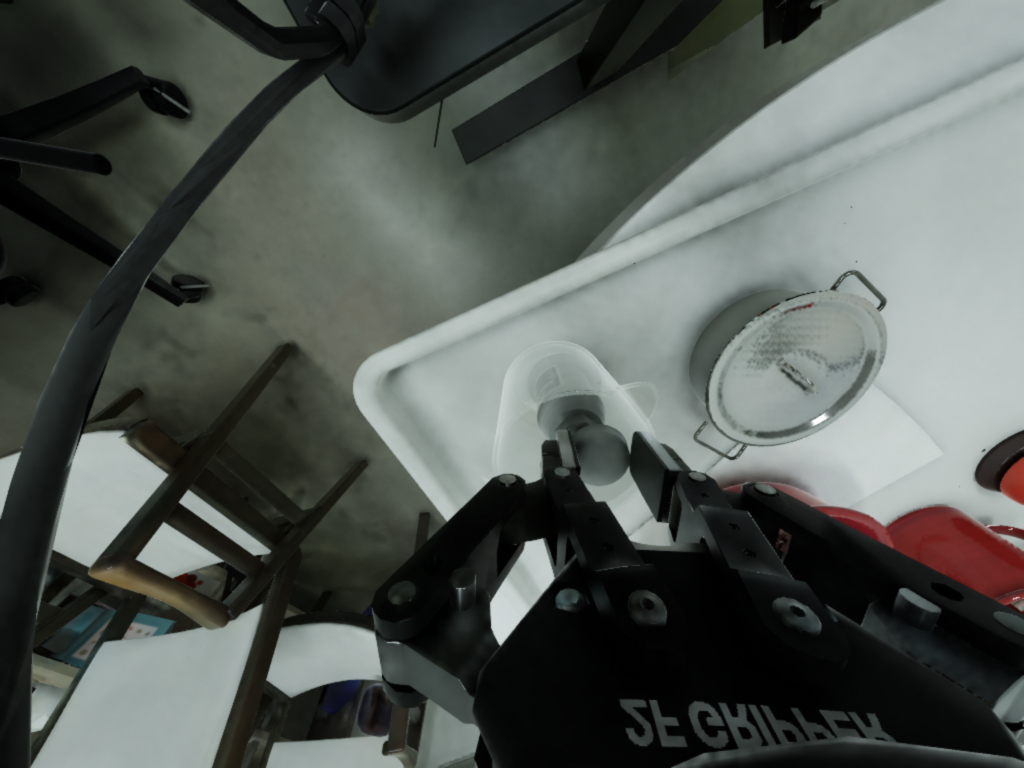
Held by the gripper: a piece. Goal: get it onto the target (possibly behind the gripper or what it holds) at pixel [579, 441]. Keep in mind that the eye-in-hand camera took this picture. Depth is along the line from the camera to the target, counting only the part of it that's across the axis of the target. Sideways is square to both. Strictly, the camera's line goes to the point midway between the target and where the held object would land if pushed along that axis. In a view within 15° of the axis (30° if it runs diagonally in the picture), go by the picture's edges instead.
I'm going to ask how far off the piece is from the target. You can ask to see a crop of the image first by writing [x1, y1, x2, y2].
[530, 370, 670, 510]
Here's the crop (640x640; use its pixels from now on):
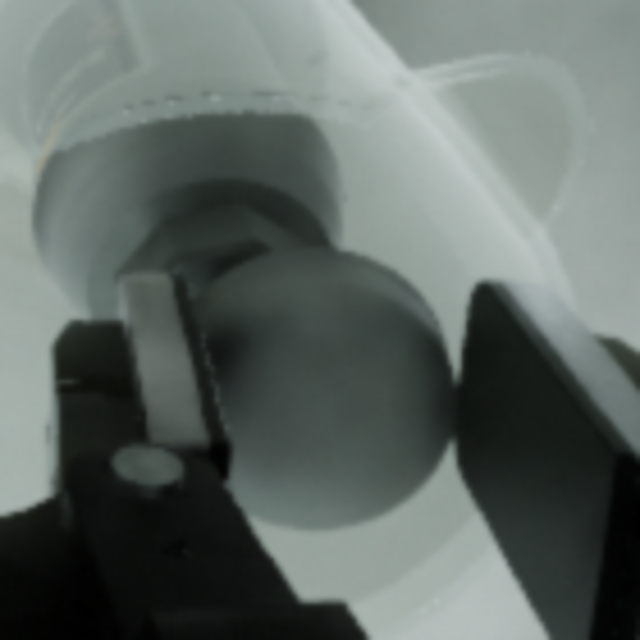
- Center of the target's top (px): (224, 325)
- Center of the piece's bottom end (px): (305, 376)
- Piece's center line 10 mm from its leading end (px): (324, 424)
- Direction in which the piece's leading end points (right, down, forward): [0.04, -0.30, 0.95]
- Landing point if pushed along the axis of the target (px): (273, 294)
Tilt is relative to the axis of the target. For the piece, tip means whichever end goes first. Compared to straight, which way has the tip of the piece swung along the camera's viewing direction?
Away from the camera
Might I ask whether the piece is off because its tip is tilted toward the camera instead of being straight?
No
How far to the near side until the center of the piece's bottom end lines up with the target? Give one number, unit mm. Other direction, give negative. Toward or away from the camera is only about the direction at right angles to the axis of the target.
-2.0
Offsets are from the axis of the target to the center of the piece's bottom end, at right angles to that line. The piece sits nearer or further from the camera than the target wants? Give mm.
Nearer, 2.0 mm.
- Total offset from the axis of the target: 6.7 mm
